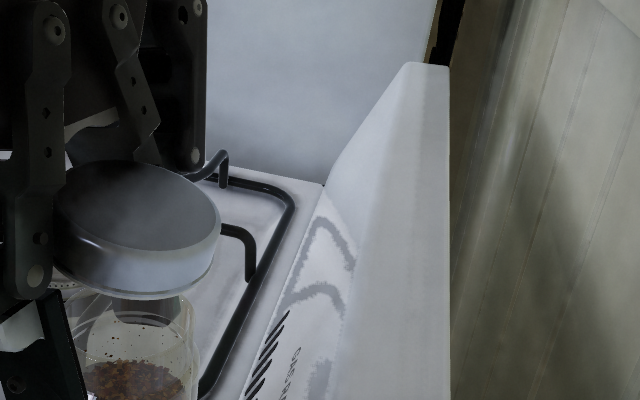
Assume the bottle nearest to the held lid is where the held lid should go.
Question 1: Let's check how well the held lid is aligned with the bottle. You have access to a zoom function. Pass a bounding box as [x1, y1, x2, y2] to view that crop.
[10, 150, 260, 400]
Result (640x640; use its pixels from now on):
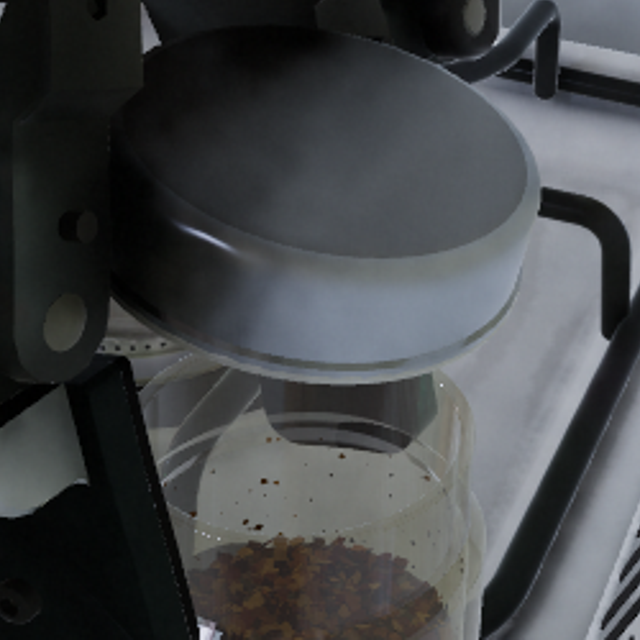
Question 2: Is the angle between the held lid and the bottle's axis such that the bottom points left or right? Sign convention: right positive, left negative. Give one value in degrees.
-10
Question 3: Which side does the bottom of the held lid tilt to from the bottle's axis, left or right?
Left
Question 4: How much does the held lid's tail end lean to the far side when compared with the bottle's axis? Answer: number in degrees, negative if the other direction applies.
-5
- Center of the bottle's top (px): (301,427)
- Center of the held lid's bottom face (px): (306,240)
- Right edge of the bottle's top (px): (477,423)
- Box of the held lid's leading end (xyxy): [74, 116, 517, 387]
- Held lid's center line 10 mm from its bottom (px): (325,164)
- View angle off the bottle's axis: 52°
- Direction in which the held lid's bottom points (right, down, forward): [-0.33, 0.82, 0.47]
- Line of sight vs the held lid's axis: 54°
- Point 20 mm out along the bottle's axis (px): (304,278)
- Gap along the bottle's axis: 24.8 mm
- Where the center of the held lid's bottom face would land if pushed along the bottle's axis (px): (302,427)
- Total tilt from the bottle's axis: 11°
